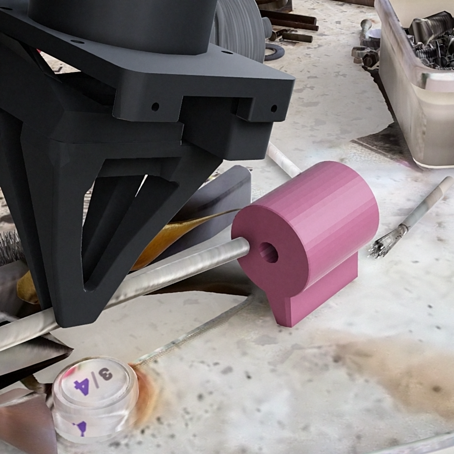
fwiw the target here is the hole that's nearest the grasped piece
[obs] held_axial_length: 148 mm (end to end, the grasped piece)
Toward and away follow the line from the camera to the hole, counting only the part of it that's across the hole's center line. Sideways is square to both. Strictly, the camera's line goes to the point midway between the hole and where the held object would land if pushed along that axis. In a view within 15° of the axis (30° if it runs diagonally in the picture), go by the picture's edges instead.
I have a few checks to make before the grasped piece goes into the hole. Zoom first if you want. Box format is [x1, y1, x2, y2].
[190, 180, 310, 300]
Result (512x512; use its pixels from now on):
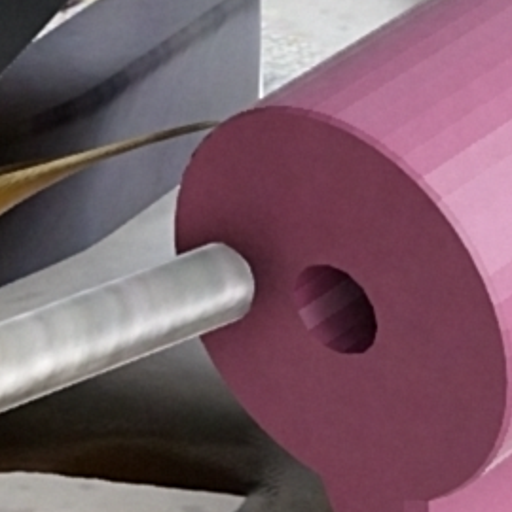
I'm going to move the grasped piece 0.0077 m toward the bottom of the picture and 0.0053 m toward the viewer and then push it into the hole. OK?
No. Swing the grasped piece's back end 10° toward the bottom of the picture and 2° toward the viewer, pivoting on its leading end. Then make that move, and guide it straight in.
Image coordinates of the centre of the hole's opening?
[335, 309]
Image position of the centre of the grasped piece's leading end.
[236, 277]
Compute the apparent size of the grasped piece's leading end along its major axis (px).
79 px
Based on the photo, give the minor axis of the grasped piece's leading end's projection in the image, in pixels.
46 px
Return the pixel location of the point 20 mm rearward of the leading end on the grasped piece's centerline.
[68, 338]
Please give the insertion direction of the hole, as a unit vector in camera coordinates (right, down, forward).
[0.67, -0.41, 0.62]
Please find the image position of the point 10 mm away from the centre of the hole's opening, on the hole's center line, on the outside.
[266, 356]
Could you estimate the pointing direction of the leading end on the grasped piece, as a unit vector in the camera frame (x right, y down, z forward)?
[0.77, -0.27, 0.57]
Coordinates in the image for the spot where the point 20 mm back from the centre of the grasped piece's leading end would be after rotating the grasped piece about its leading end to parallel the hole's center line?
[92, 370]
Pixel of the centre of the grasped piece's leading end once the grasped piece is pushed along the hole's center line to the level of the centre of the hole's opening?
[260, 261]
